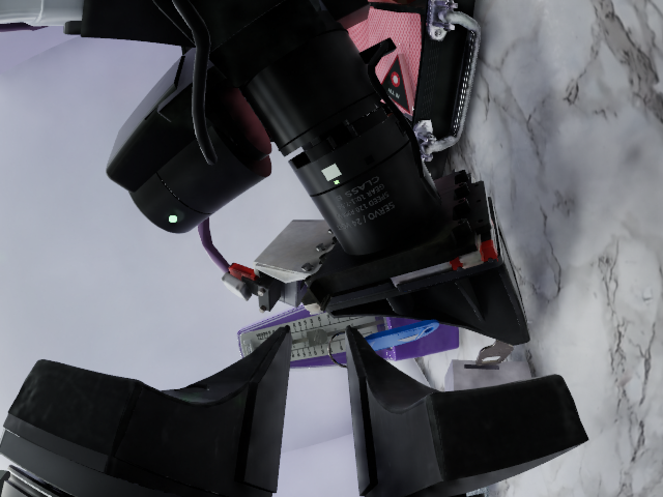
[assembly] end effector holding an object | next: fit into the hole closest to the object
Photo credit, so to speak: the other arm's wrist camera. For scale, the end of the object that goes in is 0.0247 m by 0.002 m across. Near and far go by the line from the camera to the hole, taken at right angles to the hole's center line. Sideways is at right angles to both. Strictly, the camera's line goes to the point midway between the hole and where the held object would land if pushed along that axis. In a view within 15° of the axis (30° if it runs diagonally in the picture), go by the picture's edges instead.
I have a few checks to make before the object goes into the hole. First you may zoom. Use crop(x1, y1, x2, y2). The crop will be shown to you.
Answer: crop(420, 300, 530, 410)
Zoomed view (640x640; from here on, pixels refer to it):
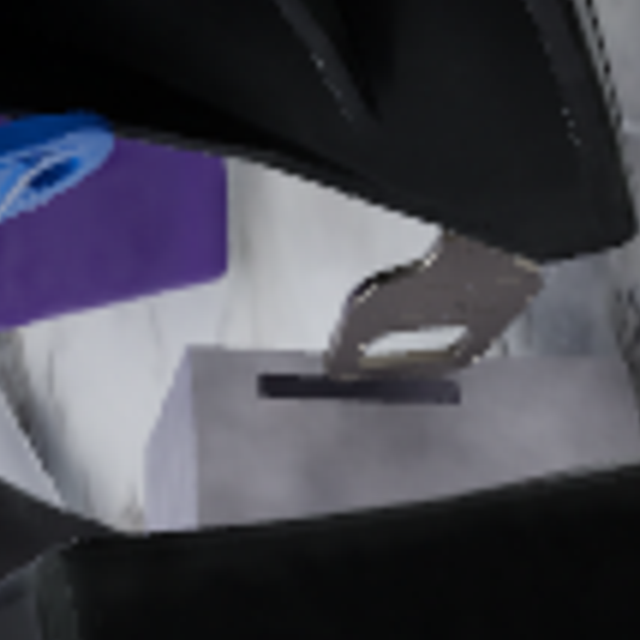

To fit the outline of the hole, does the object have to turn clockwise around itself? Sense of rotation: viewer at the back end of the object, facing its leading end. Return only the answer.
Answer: Yes

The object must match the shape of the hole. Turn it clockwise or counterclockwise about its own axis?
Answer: Clockwise

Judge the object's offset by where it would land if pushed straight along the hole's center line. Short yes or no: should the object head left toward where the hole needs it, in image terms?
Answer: Yes

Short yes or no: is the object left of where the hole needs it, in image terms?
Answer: No

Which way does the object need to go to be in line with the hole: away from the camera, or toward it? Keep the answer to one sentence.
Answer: It needs to go toward the camera.

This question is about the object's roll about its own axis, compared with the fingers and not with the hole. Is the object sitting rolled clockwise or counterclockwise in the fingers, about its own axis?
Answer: Counterclockwise
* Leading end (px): [394, 371]
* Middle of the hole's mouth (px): [360, 389]
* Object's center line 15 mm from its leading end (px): [445, 296]
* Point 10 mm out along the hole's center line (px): [385, 340]
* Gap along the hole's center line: 0.25 cm
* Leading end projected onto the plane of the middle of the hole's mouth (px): [388, 383]
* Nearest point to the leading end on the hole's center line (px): [366, 377]
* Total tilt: 6°
